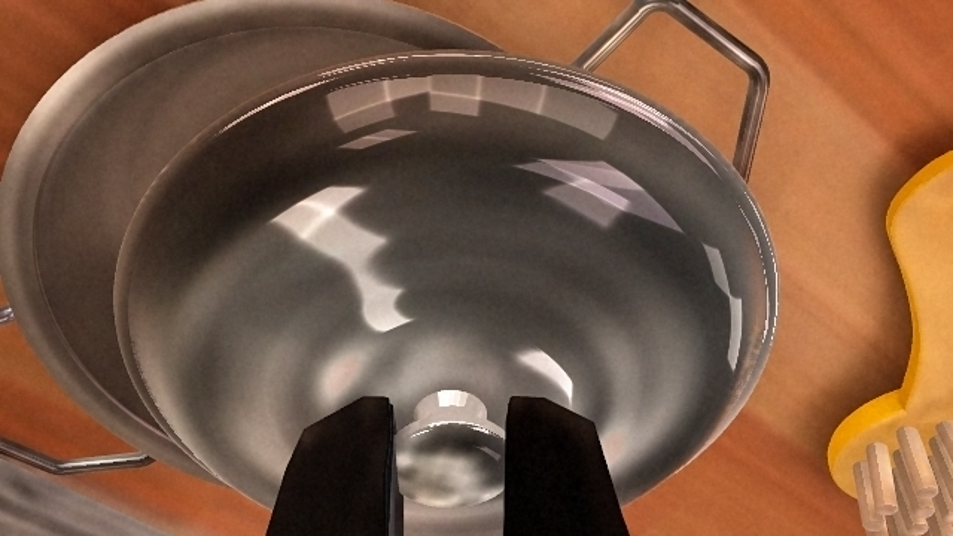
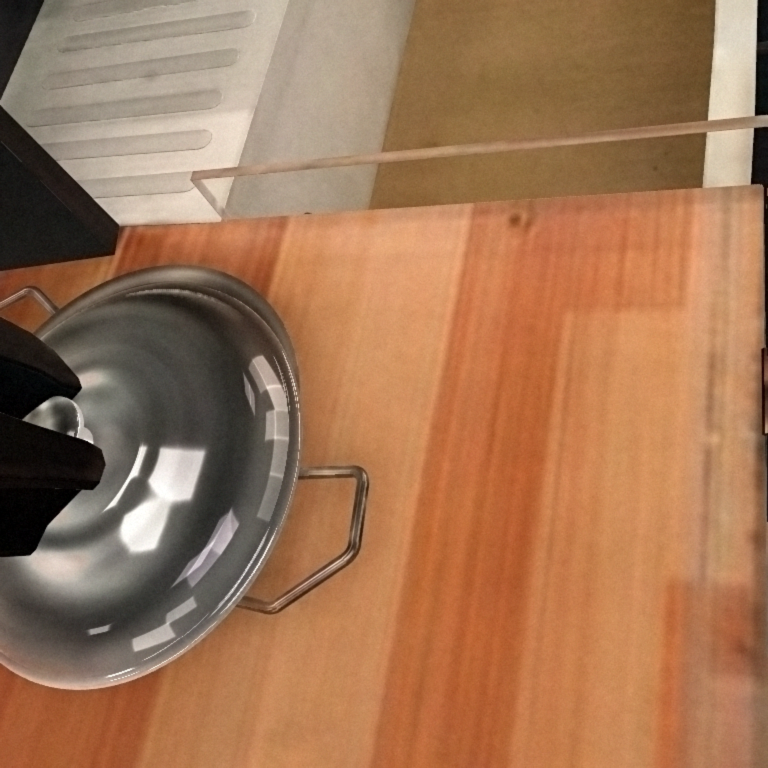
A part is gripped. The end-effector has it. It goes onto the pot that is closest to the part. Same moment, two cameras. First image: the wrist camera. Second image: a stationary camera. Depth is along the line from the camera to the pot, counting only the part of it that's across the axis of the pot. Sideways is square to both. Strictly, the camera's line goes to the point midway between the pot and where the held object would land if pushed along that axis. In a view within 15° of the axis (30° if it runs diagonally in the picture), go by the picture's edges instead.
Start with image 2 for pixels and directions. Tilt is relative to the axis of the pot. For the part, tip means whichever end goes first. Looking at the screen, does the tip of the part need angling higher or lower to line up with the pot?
Lower
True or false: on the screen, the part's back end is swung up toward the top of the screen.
False
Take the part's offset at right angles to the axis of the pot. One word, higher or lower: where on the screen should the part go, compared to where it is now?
higher
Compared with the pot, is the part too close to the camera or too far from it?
Too close
